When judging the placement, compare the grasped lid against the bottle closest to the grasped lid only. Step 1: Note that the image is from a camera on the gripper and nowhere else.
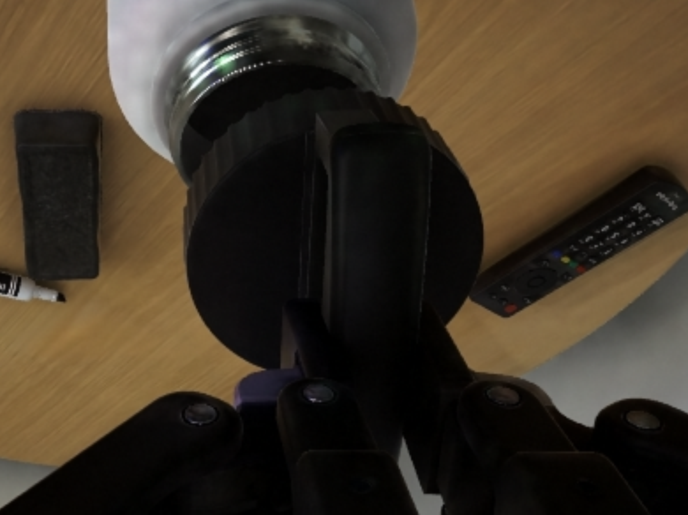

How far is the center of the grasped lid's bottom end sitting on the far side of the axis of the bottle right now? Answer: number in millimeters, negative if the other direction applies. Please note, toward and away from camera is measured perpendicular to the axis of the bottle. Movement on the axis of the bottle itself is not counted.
-0.4
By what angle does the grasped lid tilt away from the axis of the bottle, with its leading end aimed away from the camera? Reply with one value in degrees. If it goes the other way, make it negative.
19
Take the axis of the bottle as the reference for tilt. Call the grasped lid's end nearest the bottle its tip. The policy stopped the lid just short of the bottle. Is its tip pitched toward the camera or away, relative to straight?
Its tip is pitched away from the camera.
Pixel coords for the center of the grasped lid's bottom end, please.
[320, 220]
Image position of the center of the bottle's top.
[278, 146]
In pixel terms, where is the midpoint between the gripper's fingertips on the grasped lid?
[354, 344]
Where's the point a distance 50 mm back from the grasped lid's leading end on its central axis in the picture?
[356, 340]
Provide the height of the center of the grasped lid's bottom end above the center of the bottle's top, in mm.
29.0 mm
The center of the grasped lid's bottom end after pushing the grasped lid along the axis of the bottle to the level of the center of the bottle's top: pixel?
[303, 140]
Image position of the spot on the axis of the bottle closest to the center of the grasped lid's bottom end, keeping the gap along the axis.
[293, 226]
